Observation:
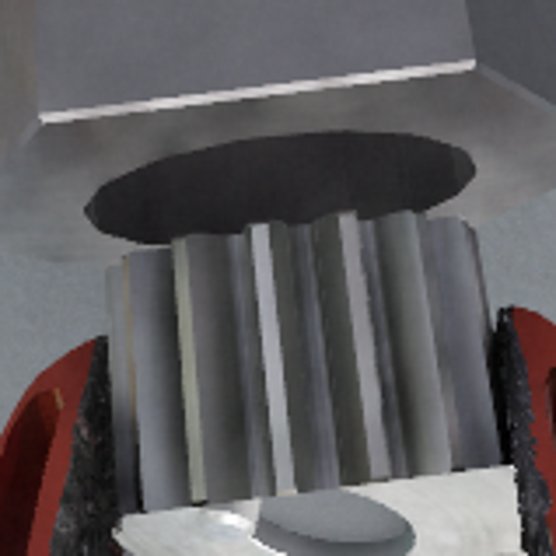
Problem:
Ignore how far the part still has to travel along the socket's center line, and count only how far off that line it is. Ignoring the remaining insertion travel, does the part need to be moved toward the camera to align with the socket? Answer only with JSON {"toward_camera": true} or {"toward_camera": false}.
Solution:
{"toward_camera": true}

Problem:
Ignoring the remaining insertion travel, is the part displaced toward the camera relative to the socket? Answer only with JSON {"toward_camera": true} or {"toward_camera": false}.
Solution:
{"toward_camera": false}

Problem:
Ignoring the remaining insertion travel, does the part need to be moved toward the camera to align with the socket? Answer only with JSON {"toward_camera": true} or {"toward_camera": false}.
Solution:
{"toward_camera": true}

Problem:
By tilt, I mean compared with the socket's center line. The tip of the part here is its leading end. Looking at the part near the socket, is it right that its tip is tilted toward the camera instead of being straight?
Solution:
Yes

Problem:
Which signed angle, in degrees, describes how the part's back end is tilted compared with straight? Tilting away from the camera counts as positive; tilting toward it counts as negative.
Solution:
+4°
